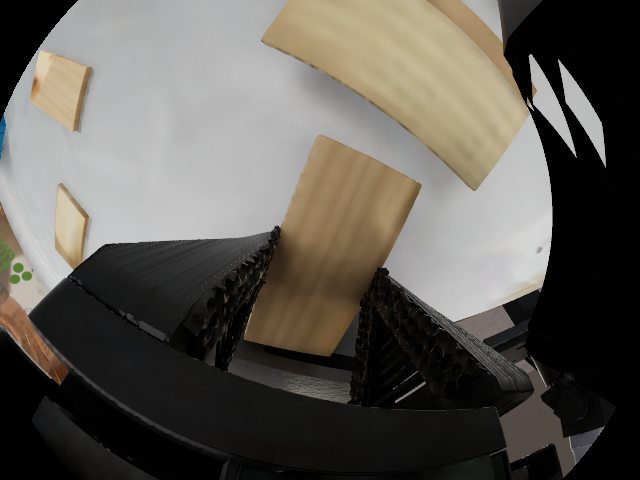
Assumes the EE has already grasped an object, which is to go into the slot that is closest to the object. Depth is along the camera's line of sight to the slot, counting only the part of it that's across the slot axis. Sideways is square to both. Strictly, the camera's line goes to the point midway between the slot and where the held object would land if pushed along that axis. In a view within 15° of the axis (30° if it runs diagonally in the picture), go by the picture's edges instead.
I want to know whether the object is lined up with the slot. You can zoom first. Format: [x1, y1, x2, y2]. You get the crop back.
[50, 110, 420, 480]
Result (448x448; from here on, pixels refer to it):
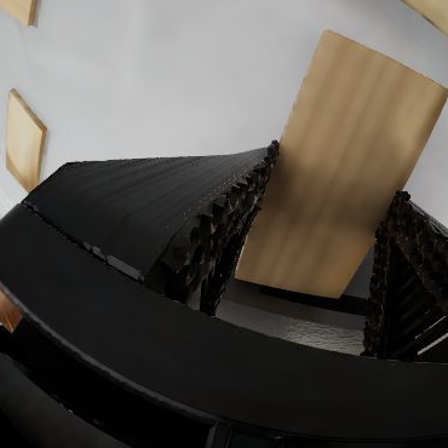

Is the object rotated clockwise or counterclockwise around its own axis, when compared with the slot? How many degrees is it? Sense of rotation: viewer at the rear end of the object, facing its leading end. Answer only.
Counterclockwise, 4.8 degrees

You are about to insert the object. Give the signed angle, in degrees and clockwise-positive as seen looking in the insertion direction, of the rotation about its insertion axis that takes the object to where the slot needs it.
+4.8°

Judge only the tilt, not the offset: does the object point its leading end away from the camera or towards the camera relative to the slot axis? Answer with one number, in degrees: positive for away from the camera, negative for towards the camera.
-12.2

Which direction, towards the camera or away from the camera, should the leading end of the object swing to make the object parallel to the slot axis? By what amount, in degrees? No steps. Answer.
Away, 12.2 degrees

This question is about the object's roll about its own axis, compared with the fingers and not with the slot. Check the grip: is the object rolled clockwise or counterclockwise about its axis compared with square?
Counterclockwise
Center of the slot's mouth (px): (317, 297)
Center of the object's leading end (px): (288, 286)
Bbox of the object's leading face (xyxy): [234, 268, 339, 299]
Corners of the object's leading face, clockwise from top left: (235, 268), (336, 290), (339, 299), (234, 278)
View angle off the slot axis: 35.5 degrees
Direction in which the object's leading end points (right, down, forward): [-0.38, 0.88, 0.28]
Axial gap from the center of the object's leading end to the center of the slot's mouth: 2 mm
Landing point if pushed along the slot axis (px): (287, 288)
